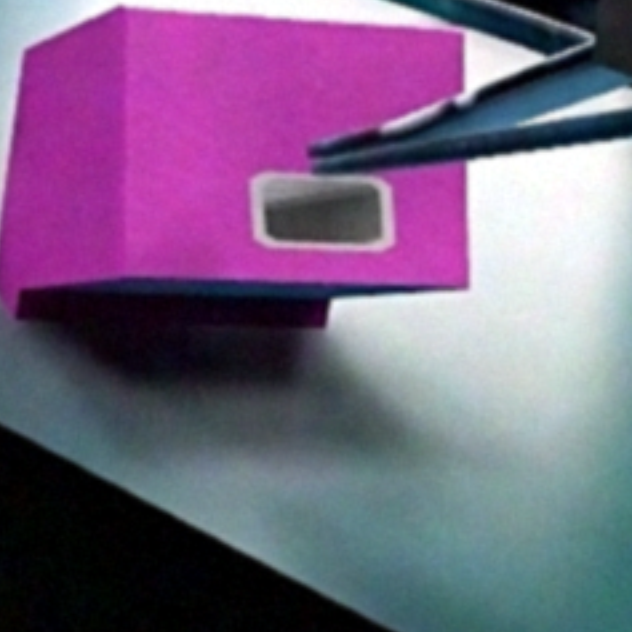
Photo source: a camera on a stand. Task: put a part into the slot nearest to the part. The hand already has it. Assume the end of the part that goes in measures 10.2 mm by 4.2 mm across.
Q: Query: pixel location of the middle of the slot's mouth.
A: (323, 211)
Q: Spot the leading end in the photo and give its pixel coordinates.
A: (344, 157)
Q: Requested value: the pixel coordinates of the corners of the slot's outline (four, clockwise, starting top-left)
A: (262, 177), (381, 183), (382, 245), (263, 240)
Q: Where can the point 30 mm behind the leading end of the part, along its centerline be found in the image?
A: (535, 112)
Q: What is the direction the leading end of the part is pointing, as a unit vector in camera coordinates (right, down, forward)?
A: [-0.29, 0.19, 0.94]
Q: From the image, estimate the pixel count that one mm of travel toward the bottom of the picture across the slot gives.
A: 11.6
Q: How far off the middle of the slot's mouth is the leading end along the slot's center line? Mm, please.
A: 14.7 mm
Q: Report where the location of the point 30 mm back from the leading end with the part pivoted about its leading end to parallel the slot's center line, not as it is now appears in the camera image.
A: (539, 116)
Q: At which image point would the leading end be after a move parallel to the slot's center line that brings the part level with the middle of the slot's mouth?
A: (270, 172)
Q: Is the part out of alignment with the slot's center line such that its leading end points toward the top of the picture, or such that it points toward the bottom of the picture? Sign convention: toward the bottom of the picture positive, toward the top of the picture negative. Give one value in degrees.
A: 0.7
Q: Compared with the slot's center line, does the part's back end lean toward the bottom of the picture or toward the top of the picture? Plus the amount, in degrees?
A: up, 0.7 degrees
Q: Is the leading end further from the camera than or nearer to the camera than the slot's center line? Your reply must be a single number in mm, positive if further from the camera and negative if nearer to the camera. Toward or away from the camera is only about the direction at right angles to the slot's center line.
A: -4.2
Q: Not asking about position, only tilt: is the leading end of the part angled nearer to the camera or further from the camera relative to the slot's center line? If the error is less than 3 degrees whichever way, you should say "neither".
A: neither
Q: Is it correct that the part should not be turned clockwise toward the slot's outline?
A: No
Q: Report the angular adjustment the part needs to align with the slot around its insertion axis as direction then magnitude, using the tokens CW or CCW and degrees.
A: CW 8.9
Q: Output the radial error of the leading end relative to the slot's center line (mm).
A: 5.9 mm
